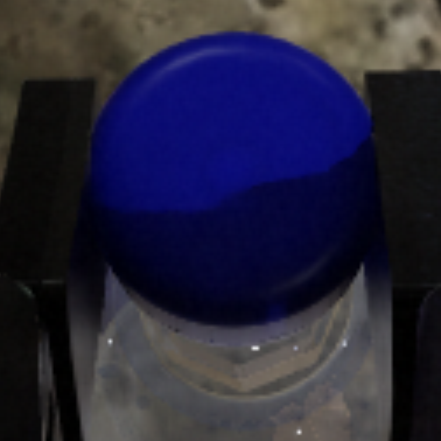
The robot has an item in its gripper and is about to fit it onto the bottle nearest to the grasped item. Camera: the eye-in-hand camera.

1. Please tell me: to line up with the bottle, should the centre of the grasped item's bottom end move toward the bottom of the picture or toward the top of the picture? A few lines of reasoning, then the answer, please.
Lower end at [235, 212], bottle at [240, 269]
Gap along the axis ≈ 2.8 mm
Pushed straight on, it lands at [236, 218]
Its miss has a component of 51.0 px toward the top of the picture
Scale that way ≈ 8.99 px/mm
Offset = 51.0 / 8.99 = 5.7 mm
Final answer: down

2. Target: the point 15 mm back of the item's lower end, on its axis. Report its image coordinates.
[233, 182]

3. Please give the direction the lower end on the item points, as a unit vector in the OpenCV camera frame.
[0.06, 0.18, 0.98]

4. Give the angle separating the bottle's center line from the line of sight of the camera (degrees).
10

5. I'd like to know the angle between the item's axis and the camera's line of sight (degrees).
12

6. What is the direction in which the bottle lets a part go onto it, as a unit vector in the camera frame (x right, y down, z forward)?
[0.09, 0.18, 0.98]

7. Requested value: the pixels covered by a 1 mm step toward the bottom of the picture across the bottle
9.0
